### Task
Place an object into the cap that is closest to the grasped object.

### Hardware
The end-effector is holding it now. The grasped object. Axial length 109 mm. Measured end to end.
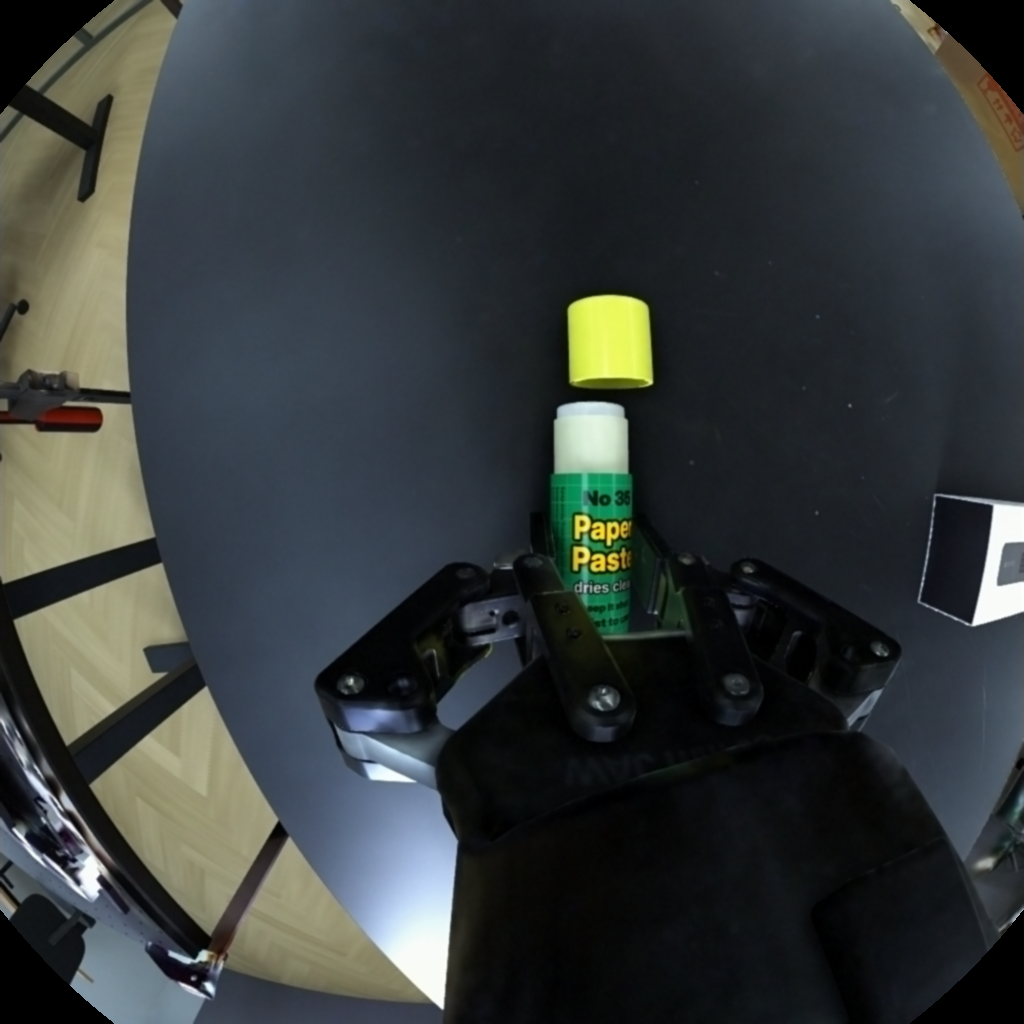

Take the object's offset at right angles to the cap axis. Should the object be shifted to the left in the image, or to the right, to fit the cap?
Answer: It should be shifted to the right.
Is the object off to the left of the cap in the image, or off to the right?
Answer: It's off to the left.
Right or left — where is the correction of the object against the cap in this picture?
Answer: Right
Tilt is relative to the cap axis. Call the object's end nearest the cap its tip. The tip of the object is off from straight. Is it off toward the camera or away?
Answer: away
